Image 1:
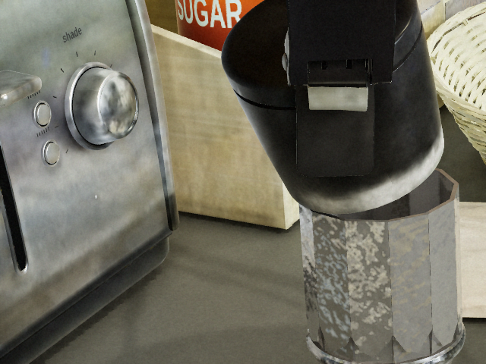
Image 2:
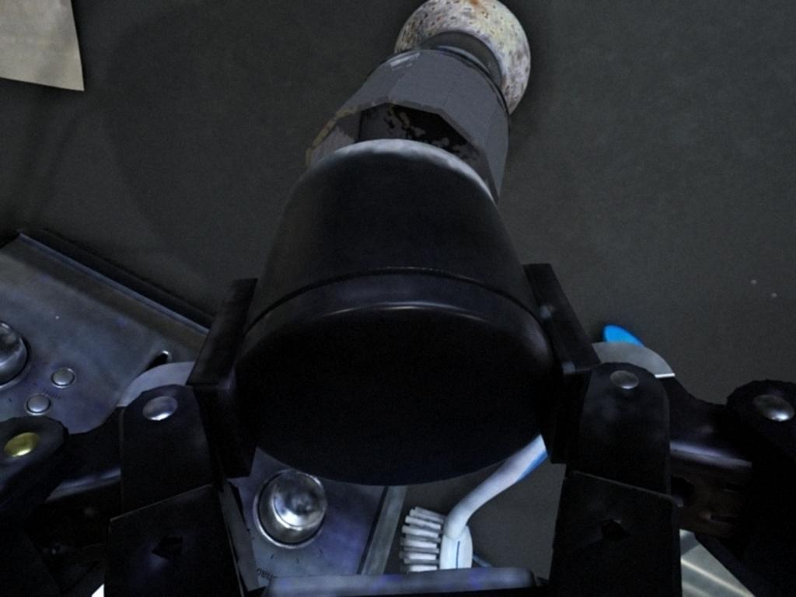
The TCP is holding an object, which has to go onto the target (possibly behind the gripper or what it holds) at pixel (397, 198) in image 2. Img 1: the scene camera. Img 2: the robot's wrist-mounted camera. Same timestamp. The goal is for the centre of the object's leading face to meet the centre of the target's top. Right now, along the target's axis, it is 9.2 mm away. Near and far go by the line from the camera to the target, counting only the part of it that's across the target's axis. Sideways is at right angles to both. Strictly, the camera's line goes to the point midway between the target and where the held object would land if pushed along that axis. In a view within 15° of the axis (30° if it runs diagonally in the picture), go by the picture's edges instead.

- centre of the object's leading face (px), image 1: [365, 162]
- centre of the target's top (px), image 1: [378, 189]
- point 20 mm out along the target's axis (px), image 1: [375, 129]
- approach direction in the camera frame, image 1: [0.07, 0.92, 0.38]
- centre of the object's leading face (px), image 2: [389, 228]
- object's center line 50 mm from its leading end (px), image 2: [392, 410]
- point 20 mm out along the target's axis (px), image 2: [378, 235]
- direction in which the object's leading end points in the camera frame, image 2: [-0.02, -0.74, 0.68]
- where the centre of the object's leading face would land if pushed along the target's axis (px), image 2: [397, 212]
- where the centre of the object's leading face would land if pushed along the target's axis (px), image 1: [366, 190]

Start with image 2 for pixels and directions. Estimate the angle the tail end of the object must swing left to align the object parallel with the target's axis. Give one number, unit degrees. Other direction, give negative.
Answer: 17

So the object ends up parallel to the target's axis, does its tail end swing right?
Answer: no

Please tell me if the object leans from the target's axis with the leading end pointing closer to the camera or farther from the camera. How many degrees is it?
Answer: closer, 7°

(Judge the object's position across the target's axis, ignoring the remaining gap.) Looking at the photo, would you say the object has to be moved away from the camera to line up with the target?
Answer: No

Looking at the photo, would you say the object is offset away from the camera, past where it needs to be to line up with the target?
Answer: Yes

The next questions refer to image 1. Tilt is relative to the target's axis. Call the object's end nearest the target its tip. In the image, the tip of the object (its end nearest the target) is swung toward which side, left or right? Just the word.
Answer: right
